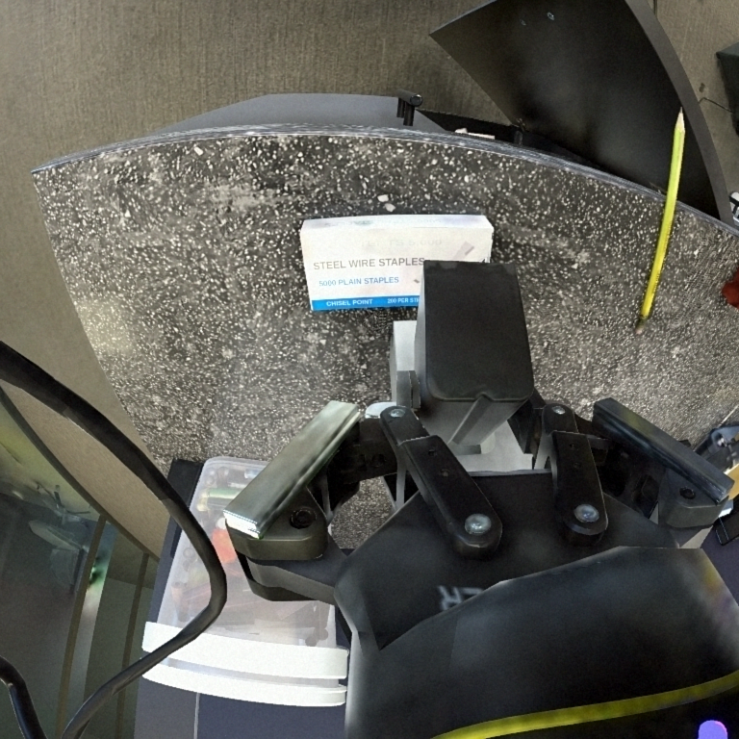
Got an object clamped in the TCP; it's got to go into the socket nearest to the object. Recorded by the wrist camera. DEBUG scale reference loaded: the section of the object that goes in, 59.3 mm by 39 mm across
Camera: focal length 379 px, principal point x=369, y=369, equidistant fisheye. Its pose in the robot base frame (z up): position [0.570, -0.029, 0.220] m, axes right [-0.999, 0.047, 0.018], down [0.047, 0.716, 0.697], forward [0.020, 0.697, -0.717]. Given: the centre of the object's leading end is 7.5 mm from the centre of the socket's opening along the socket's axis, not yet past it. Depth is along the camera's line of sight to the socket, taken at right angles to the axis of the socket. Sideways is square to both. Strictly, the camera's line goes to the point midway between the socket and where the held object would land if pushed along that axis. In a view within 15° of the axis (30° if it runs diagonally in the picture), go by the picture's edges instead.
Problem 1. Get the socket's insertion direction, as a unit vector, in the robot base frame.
[0.00, 0.97, -0.25]
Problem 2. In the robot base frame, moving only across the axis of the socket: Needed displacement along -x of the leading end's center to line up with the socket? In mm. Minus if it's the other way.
+3
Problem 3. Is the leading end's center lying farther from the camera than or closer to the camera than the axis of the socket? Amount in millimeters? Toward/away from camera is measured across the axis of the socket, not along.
2 mm farther
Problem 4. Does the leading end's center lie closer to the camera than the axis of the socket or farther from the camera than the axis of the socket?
farther
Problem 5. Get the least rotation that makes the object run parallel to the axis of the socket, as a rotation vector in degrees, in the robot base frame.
[8, 0, -1]
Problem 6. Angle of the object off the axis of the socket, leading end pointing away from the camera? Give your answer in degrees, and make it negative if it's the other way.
+8
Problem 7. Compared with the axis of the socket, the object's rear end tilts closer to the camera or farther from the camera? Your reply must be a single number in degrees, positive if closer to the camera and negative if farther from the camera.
+8
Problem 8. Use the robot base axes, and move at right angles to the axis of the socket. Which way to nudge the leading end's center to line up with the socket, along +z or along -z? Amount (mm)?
4 mm +z
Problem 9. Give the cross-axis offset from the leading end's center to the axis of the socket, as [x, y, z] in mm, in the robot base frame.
[-3.0, 0.9, 3.5]
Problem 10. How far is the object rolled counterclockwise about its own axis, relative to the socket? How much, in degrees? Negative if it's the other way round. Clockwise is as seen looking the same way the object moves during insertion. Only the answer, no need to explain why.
-4
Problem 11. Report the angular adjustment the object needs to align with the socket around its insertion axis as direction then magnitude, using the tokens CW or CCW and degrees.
CCW 4
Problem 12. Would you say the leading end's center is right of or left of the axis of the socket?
left
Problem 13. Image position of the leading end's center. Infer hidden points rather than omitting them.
x=450, y=391
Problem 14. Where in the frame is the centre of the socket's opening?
x=454, y=403
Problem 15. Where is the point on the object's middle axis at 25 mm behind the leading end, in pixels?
x=458, y=373
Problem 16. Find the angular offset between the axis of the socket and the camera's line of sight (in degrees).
28
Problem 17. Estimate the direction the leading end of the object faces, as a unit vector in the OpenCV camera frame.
[0.05, 0.39, 0.92]
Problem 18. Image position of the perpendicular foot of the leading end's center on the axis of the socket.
x=456, y=397
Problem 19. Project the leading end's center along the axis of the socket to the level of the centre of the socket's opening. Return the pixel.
x=448, y=398
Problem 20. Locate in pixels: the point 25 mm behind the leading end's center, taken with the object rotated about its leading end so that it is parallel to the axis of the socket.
x=457, y=366
